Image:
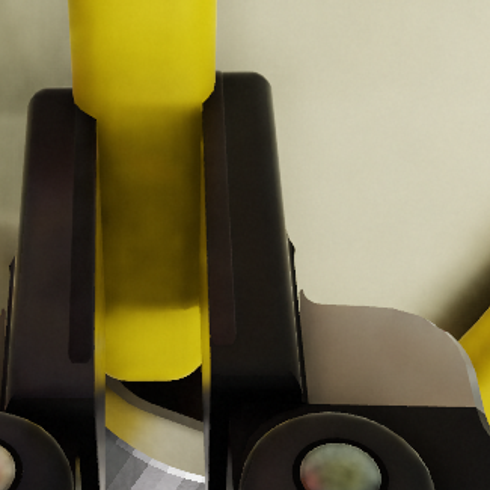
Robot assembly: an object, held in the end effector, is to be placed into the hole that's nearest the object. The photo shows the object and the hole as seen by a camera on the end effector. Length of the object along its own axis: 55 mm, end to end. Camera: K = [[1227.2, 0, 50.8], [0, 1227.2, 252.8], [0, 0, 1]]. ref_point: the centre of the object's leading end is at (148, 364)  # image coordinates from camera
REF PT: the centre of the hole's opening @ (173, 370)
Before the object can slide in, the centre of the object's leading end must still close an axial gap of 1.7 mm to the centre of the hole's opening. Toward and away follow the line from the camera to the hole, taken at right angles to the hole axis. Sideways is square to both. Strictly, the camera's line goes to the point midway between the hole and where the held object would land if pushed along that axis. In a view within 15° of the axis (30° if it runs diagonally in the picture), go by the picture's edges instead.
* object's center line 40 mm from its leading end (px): (142, 16)
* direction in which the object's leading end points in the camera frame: [0.06, 0.80, 0.60]
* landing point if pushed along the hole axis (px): (140, 375)
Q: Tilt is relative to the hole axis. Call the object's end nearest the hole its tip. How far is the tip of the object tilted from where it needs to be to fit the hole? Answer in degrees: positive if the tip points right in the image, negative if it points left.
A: +25°
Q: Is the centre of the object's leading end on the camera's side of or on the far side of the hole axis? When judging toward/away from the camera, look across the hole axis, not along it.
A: camera's side
